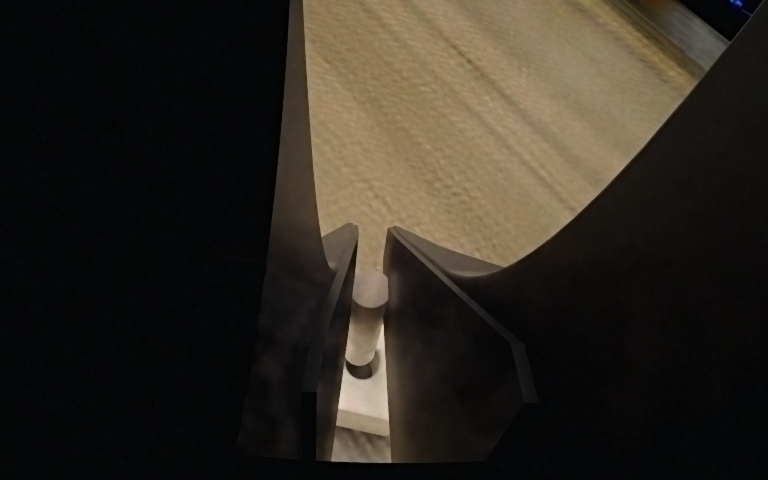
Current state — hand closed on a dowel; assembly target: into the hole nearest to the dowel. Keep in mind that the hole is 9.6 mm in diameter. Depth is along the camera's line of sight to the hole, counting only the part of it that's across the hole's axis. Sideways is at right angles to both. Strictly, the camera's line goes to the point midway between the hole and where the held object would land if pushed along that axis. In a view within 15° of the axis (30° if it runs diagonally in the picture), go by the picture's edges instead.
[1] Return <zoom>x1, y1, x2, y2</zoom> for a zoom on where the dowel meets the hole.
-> <zoom>300, 300, 400, 400</zoom>
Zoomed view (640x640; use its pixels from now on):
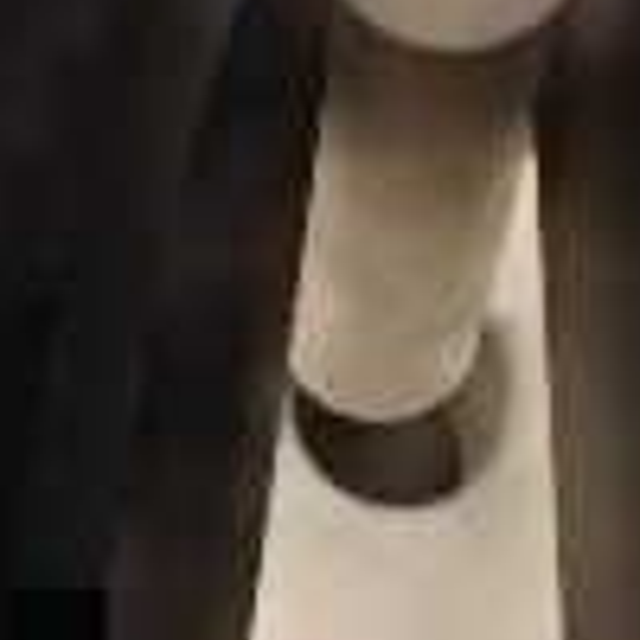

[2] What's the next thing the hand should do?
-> Swing the dowel's top 4° to the right, pivoting on its bottom. Move the dowel 2.2 mm to the right and 1.8 mm nearer to the camera. Then guide it straight in.
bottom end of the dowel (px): [379, 325]
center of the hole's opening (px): [402, 392]
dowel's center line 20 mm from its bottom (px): [404, 187]
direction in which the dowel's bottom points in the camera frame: [-0.09, 0.45, 0.89]
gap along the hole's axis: 1.5 mm
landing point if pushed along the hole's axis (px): [375, 334]
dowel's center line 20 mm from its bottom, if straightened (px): [441, 191]
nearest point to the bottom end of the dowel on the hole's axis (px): [406, 384]
